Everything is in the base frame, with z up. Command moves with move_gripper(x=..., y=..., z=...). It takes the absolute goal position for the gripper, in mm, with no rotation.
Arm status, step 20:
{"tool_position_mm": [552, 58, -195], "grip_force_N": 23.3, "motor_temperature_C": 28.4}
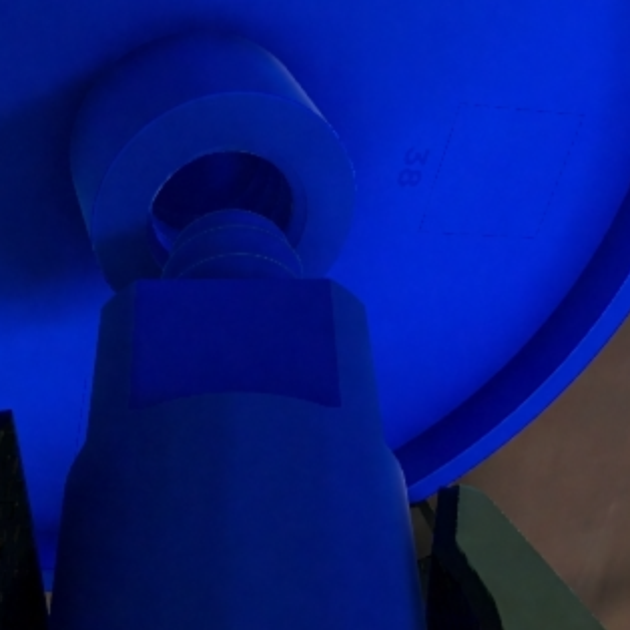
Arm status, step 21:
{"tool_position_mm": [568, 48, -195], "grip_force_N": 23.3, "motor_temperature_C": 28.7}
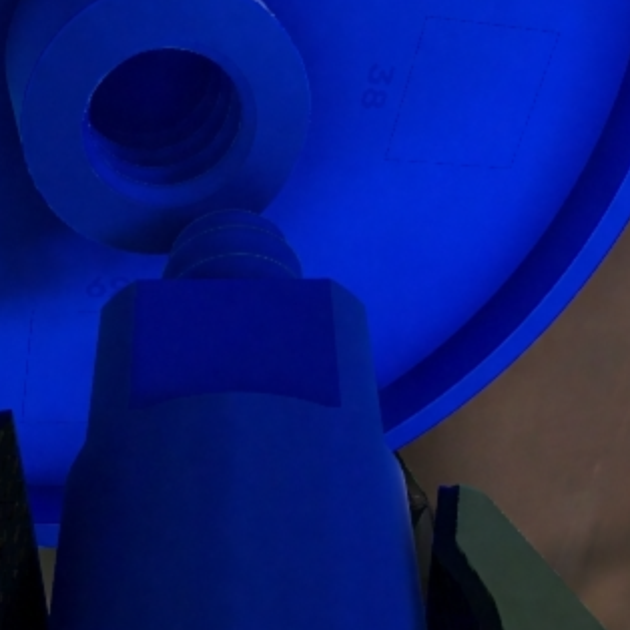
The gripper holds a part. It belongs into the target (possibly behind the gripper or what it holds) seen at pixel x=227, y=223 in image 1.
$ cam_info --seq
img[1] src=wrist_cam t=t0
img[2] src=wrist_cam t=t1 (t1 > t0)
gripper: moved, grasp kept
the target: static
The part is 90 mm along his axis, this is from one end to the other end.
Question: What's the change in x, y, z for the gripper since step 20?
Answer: [16, -10, 0]
